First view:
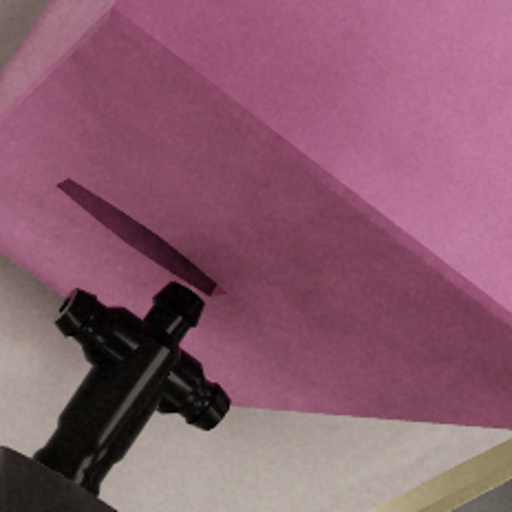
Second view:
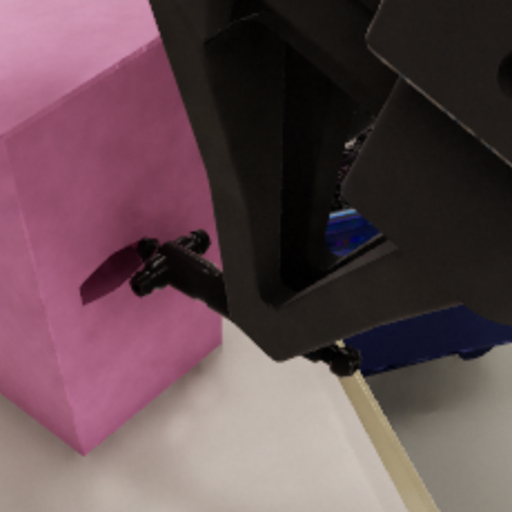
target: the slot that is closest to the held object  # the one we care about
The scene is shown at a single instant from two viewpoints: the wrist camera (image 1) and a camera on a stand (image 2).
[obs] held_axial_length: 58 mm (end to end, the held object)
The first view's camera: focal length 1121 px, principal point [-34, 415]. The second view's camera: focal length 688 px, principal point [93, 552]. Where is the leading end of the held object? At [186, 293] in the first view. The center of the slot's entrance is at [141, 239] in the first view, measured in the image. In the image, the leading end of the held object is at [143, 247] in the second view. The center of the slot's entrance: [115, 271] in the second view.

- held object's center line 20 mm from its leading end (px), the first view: [85, 446]
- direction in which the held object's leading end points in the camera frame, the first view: [0.56, -0.83, 0.04]
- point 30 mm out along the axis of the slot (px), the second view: [212, 325]
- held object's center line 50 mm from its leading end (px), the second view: [321, 348]
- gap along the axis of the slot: 3 mm
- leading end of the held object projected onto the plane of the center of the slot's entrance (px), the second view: [133, 242]
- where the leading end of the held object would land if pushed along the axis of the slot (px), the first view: [201, 270]
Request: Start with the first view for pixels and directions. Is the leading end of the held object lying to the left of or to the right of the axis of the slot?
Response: right
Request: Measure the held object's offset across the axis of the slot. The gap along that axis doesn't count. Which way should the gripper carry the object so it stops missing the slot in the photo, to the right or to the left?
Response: It should carry it to the left.
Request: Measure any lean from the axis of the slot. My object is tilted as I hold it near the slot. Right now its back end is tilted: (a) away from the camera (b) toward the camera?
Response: a
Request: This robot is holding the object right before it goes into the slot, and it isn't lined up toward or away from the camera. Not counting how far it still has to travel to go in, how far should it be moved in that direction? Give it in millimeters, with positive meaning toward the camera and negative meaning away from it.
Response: -2 mm
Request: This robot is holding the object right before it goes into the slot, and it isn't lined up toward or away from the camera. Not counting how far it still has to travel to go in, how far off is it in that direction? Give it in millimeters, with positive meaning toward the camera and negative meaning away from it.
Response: +2 mm
